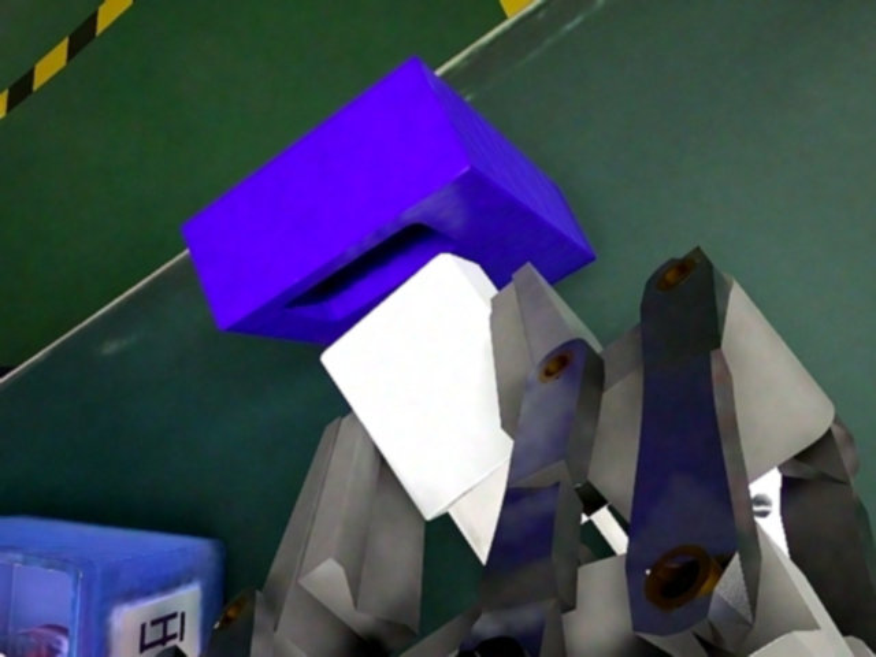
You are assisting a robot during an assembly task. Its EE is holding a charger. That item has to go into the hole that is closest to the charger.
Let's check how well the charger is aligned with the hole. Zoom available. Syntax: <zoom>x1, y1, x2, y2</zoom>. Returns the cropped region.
<zoom>180, 180, 620, 620</zoom>
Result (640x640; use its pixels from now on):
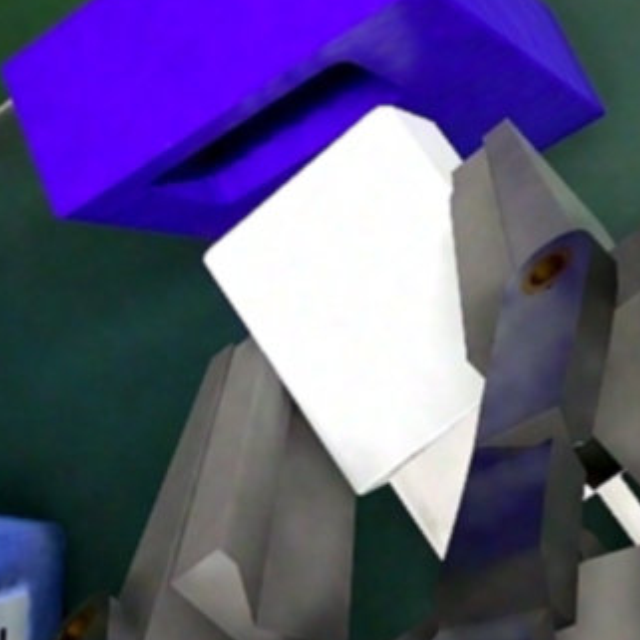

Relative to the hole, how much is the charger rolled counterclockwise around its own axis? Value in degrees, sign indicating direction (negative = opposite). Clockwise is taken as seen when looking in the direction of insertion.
-1

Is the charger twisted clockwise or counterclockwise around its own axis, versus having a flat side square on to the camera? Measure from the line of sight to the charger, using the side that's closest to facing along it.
counterclockwise

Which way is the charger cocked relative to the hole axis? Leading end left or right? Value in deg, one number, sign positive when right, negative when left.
-10

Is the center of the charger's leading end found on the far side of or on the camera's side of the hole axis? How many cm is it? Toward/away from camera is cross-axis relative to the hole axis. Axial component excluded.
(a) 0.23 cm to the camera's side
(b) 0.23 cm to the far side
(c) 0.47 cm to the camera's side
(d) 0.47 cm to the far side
b

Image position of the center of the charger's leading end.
(319, 187)

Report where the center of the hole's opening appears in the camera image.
(279, 138)

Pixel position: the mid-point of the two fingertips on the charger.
(401, 297)

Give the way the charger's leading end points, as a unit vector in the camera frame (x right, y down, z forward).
[-0.56, -0.79, 0.25]

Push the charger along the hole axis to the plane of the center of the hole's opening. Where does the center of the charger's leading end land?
(296, 136)

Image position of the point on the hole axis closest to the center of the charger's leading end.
(302, 190)
